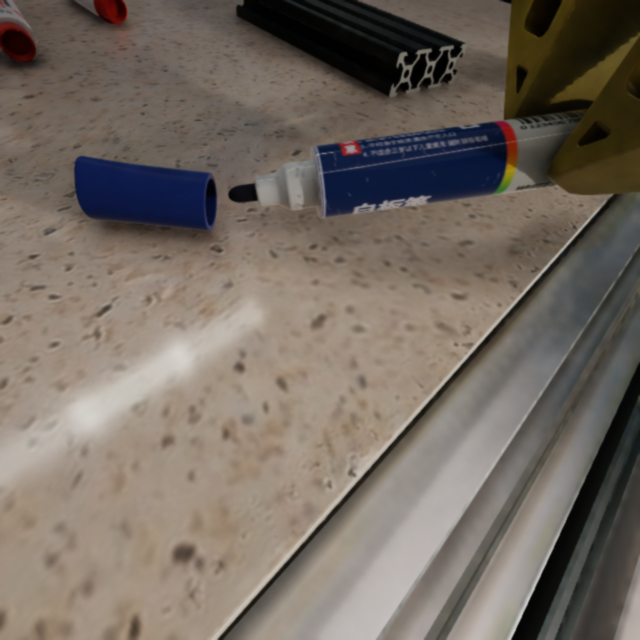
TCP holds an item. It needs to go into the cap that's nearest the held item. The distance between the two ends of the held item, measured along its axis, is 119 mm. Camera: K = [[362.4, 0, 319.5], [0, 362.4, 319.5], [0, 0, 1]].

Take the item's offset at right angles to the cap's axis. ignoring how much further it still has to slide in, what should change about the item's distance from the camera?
make it farther

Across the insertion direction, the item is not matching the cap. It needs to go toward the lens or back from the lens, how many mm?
Back from the lens, 3.7 mm.

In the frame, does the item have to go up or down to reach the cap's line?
It has to go down in the frame.

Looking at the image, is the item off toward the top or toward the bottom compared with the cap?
It's off toward the top of the image.

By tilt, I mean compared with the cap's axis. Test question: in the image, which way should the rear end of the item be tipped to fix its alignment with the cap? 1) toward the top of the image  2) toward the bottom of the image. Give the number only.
2

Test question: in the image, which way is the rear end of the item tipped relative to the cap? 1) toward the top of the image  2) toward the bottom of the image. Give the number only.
1

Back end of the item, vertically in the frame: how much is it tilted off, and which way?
13°, up
